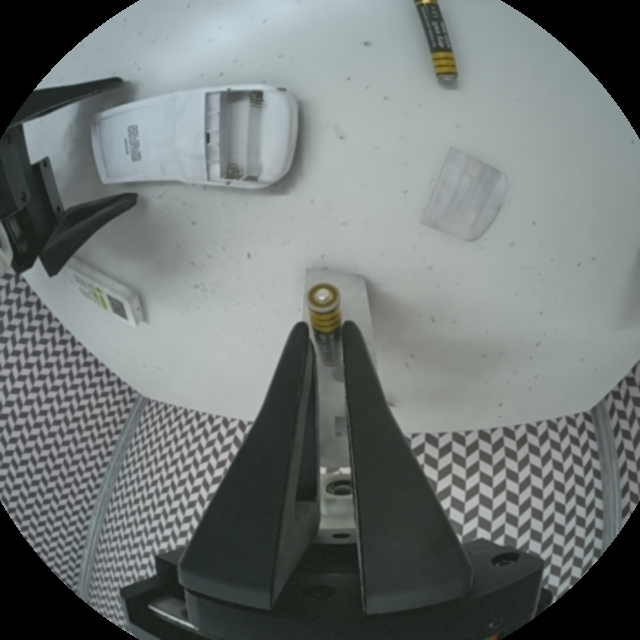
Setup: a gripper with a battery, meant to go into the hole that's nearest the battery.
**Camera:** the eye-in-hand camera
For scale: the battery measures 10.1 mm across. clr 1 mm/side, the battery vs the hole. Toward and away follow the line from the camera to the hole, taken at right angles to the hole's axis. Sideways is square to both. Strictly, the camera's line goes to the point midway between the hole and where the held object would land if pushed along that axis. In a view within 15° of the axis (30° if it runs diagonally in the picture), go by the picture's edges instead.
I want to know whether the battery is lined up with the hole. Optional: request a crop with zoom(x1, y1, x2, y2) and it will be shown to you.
zoom(280, 280, 400, 400)
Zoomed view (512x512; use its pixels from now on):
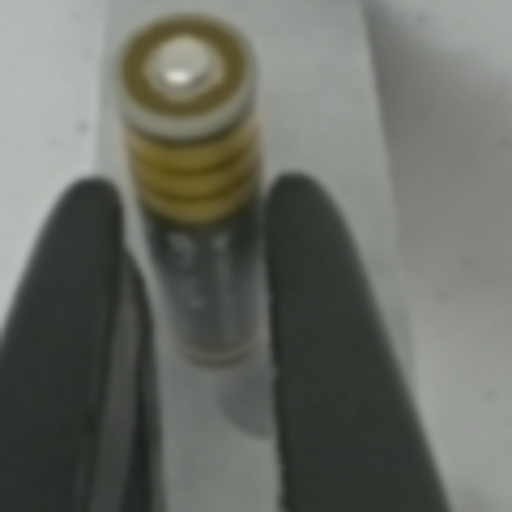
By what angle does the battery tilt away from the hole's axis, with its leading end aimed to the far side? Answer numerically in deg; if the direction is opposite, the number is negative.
+12
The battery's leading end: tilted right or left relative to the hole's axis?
Right
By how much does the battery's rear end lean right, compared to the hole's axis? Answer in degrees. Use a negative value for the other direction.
-9
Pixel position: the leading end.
[217, 327]
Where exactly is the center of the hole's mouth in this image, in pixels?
[269, 389]
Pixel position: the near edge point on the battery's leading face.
[200, 372]
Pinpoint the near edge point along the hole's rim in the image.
[252, 436]
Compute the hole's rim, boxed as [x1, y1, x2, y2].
[213, 340, 324, 440]
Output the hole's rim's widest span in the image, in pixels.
113
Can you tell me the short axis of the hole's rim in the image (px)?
96
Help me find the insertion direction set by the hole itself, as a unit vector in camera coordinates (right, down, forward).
[-0.14, 0.63, 0.76]
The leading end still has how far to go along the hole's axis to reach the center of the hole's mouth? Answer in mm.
9 mm
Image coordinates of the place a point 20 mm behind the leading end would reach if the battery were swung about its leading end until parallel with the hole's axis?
[257, 206]
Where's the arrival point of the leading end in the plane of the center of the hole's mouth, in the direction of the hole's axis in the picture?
[203, 368]
